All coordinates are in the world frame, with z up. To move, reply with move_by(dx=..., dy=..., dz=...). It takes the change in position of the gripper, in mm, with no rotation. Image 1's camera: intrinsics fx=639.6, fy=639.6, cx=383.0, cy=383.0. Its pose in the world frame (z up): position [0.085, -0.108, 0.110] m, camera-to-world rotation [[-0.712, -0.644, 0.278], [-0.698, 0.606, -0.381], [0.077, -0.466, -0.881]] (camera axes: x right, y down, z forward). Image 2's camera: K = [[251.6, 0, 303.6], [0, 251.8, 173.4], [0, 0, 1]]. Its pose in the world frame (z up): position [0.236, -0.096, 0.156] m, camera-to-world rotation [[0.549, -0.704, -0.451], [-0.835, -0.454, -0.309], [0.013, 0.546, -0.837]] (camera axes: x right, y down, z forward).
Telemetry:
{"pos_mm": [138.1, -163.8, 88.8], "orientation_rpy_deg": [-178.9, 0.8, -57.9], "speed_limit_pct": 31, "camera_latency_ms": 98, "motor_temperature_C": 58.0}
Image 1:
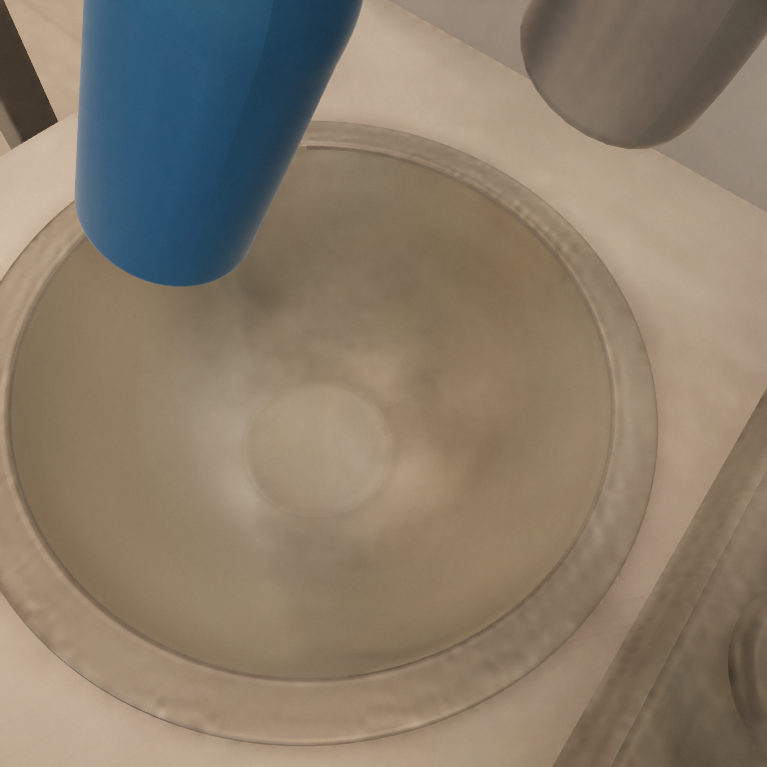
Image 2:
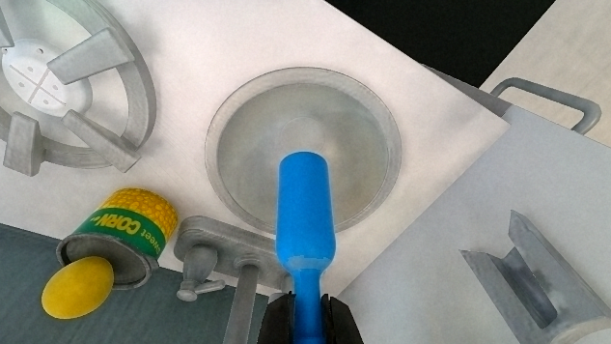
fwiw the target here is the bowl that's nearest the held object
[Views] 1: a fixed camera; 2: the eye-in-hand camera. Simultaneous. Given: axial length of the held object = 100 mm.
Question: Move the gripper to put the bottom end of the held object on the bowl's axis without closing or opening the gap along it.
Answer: move_by(dx=-24.2, dy=-16.6, dz=0.0)
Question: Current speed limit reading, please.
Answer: 31%
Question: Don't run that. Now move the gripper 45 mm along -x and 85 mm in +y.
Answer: move_by(dx=-45.0, dy=85.0, dz=0.0)
